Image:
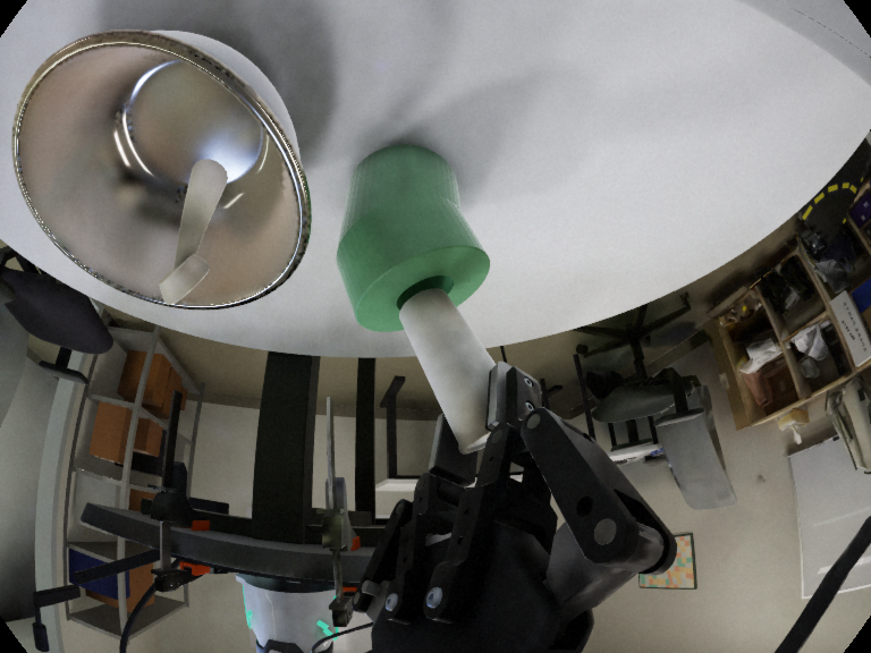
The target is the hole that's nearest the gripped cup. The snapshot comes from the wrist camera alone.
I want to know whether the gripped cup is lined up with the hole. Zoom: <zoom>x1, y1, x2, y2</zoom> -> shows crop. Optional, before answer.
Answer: <zoom>310, 230, 550, 470</zoom>
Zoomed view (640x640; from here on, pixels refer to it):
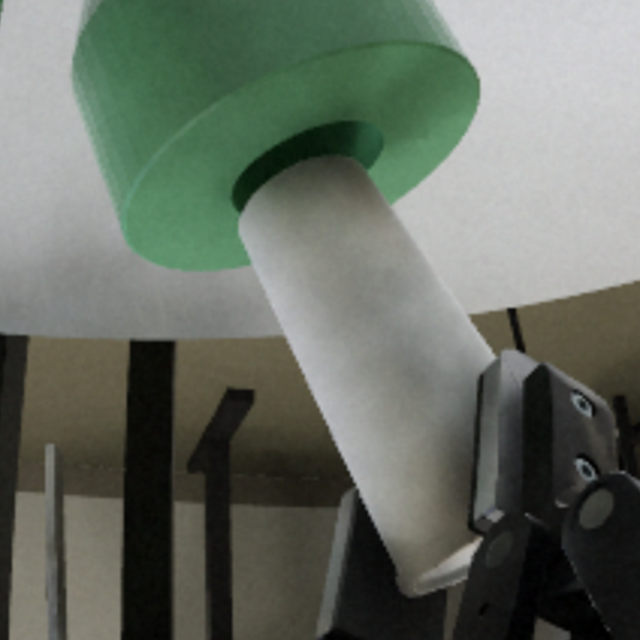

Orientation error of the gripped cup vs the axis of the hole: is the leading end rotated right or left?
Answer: left

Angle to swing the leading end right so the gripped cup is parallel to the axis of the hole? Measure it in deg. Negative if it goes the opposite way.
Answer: 4.0

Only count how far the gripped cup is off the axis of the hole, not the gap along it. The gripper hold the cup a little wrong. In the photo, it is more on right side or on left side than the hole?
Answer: Left side

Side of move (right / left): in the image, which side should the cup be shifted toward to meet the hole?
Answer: Right

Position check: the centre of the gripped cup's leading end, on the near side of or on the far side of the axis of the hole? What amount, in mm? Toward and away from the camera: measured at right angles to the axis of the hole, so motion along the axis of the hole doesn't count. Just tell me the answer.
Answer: 0.7 mm to the near side

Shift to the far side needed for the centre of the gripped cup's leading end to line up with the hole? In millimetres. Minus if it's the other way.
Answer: 0.7

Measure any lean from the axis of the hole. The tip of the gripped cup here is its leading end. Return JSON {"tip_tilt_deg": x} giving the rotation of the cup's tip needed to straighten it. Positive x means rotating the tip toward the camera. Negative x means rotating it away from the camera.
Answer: {"tip_tilt_deg": 7.6}

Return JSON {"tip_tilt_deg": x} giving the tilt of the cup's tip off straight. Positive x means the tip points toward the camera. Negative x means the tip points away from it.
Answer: {"tip_tilt_deg": -7.6}
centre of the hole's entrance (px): (308, 171)
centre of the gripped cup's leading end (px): (302, 203)
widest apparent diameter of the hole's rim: 166 px
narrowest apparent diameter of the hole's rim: 72 px
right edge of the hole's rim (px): (383, 136)
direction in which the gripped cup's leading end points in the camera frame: [-0.44, -0.77, 0.47]
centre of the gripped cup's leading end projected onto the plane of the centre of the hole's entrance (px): (290, 178)
